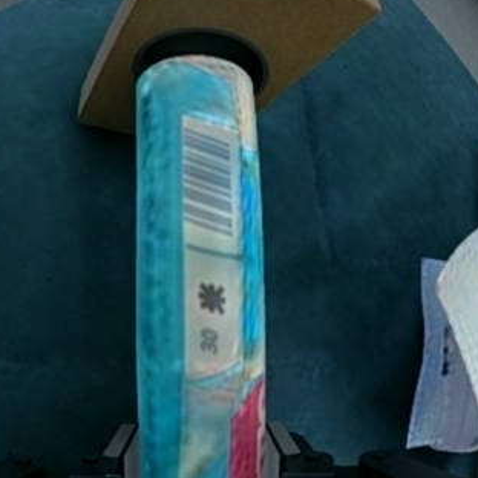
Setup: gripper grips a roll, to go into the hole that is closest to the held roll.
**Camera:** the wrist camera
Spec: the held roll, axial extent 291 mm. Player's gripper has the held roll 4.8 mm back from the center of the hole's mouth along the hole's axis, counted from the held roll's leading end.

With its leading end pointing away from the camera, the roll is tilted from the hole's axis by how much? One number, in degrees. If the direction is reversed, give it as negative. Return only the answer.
-7.9
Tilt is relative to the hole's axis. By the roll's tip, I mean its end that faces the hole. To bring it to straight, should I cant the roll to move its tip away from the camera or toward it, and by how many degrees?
Tip away from the camera, 7.9°
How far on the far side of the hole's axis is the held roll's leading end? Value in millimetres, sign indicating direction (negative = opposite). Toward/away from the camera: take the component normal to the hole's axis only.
-0.3
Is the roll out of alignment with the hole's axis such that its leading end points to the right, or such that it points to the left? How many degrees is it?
left, 2.1 degrees
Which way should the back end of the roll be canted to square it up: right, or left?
It should be canted left.
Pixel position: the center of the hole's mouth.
(200, 75)
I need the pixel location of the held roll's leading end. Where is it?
(194, 83)
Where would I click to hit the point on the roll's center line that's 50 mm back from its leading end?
(198, 205)
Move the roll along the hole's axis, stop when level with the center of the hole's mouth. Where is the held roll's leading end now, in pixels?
(195, 74)
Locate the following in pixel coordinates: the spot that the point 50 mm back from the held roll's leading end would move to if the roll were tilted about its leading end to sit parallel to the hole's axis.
(193, 199)
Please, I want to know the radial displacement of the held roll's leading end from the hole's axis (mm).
2.3 mm
